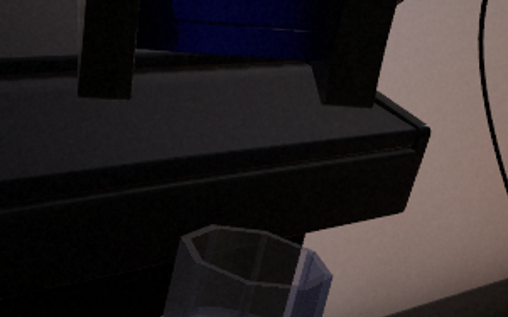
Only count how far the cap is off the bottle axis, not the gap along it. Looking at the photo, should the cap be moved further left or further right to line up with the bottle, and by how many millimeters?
Further right, 11.8 mm

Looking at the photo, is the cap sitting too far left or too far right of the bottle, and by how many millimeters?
Too far left, 11.8 mm

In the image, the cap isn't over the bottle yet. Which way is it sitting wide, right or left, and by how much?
Left, 11.8 mm

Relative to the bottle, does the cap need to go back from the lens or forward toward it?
Forward toward the lens, 1.6 mm.

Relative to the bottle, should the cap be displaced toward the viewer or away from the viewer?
Toward the viewer

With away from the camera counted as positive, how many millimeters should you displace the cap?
-1.6 mm

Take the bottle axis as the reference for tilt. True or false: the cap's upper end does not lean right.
true

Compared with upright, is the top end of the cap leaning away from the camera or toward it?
away

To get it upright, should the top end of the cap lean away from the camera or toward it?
toward

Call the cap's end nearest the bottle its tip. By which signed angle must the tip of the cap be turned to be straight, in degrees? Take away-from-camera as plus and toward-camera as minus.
+13°
